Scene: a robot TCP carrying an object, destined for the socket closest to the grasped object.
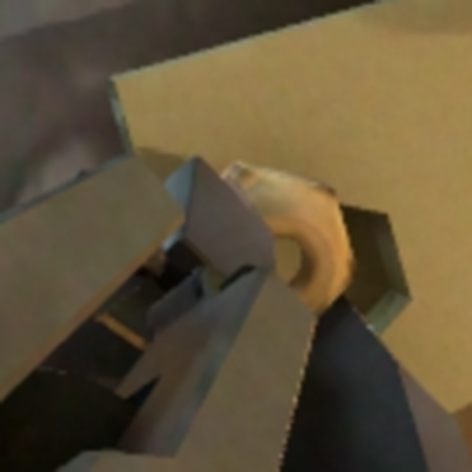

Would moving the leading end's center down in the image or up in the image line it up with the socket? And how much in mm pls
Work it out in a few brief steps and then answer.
Leading end at (257, 243), socket at (322, 285)
Gap along the axis ≈ 8.6 mm
Pushed straight in, it lands at (246, 235)
Its miss has a component of 53.4 px up in the image
Scale that way ≈ 5.78 px/mm
Offset = 53.4 / 5.78 = 9.2 mm
Answer: down, 9.2 mm
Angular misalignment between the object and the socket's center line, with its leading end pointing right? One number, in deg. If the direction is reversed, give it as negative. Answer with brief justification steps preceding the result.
Leading end at (257, 243)
10 mm back along its center line: (269, 257)
If it were straight, that would be at (271, 254)
The difference has a component of 2.5 px left
At about 6.62 px/mm, that's 2.5 / 6.62 = 0.4 mm
Its rear end leans asin(0.4 / 10) = 2° that way, so its leading end points right
Answer: 2
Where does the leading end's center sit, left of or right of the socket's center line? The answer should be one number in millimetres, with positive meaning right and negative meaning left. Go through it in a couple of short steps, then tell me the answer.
Leading end at (257, 243), socket at (322, 285)
Gap along the axis ≈ 8.6 mm
Pushed straight in, it lands at (246, 235)
Its miss has a component of 75.9 px left
Scale that way ≈ 5.78 px/mm
Offset = 75.9 / 5.78 = 13.1 mm
Answer: -13.1
